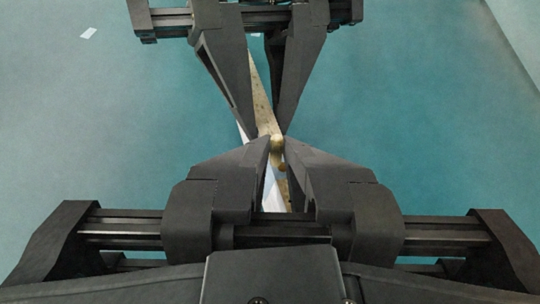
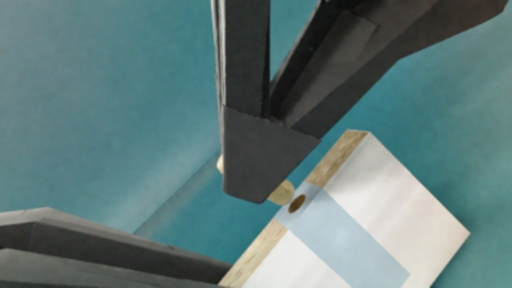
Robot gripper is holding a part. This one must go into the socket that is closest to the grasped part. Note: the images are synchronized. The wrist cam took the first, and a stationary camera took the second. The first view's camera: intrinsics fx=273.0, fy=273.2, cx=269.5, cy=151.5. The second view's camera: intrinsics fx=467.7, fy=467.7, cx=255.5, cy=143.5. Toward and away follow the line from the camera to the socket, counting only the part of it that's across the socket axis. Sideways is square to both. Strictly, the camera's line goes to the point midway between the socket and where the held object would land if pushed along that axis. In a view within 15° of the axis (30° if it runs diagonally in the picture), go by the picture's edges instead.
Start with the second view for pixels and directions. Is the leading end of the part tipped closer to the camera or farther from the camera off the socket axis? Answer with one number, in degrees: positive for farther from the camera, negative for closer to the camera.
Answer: 6
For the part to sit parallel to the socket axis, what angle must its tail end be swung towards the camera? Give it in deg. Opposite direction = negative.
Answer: -6
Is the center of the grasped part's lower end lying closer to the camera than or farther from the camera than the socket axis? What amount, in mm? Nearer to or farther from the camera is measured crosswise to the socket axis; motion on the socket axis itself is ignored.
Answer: 7 mm closer
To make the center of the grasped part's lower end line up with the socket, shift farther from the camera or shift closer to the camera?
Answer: Farther
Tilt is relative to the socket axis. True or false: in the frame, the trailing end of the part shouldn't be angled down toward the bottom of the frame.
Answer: True
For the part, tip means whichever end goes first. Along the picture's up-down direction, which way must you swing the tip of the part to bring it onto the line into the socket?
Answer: Downward
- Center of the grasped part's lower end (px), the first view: [275, 163]
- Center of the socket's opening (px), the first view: [282, 166]
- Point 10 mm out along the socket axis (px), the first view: [285, 159]
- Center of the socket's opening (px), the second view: [296, 203]
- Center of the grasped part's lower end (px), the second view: [288, 195]
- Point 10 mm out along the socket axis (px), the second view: [275, 185]
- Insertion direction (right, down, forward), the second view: [0.72, 0.64, 0.25]
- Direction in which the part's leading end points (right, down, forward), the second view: [0.80, 0.49, 0.35]
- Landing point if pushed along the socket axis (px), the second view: [303, 209]
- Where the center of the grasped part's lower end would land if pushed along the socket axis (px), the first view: [273, 168]
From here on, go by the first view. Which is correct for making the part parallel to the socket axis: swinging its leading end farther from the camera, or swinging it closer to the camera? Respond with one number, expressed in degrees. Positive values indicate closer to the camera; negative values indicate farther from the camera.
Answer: -5
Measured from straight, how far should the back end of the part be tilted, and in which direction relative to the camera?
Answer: 5°, toward the camera
